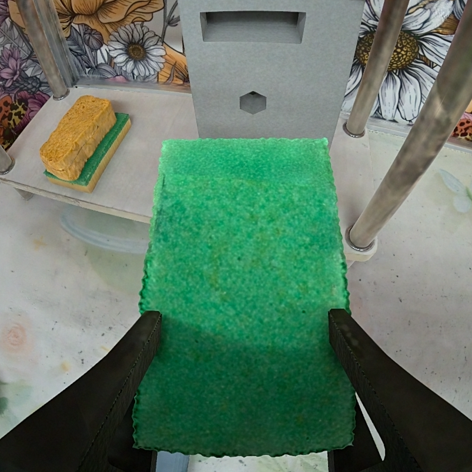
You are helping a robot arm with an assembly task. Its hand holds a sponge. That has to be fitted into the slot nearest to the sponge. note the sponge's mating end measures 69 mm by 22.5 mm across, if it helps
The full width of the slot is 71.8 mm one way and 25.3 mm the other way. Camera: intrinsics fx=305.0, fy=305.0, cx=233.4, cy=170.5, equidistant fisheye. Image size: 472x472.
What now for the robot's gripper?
Swing the sponge's back end 6 degrees closer to the camera, pivoting on its leading end. Shift the sponge 5 mm right and 8 mm closer to the camera. Then slide it straight in.
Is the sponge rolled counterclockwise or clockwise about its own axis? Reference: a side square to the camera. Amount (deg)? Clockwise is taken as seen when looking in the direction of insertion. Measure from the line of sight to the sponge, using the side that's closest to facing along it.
1 degree counterclockwise
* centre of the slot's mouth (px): x=253, y=27
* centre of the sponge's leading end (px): x=244, y=152
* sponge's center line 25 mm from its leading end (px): x=244, y=203
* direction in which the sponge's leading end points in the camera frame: [0.02, -0.85, 0.53]
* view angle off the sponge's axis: 54 degrees
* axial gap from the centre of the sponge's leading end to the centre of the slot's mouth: 108 mm
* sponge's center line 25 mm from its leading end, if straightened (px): x=243, y=200
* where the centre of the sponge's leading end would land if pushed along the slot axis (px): x=246, y=37
